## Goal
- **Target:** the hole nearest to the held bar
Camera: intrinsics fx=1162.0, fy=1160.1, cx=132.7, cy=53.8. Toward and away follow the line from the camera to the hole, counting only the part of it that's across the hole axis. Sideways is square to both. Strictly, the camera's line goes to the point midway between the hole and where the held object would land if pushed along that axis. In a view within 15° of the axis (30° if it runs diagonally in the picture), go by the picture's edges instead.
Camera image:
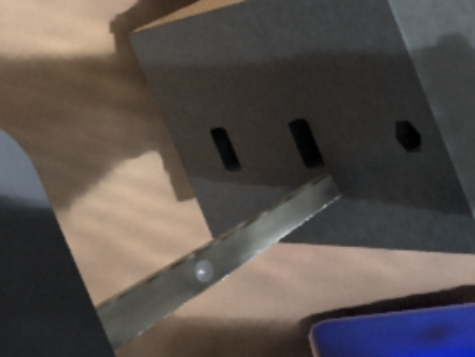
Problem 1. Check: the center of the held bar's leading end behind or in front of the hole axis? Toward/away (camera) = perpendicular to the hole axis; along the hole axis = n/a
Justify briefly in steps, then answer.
Leading end at [334, 183], hole at [306, 143]
Gap along the axis ≈ 1.0 mm
Pushed straight in, it lands at [338, 181]
Its miss has a component of 8.4 px toward the viewer
Scale that way ≈ 2.94 px/mm
Offset = 8.4 / 2.94 = 2.9 mm
So: In front
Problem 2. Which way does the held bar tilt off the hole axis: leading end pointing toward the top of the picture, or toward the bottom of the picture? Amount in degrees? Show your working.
Leading end at [334, 183]
50 mm back along its center line: [116, 318]
If it were straight, that would be at [112, 314]
The difference has a component of 5.9 px toward the bottom of the picture
At about 6.22 px/mm, that's 5.9 / 6.22 = 0.9 mm
Its back end leans asin(0.9 / 50) = 1° that way, so its leading end points toward the top of the picture
So: Up, 1°
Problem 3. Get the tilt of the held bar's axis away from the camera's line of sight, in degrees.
57°
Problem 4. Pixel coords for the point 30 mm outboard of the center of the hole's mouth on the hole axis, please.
[179, 214]
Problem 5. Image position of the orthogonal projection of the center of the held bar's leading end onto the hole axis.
[302, 146]
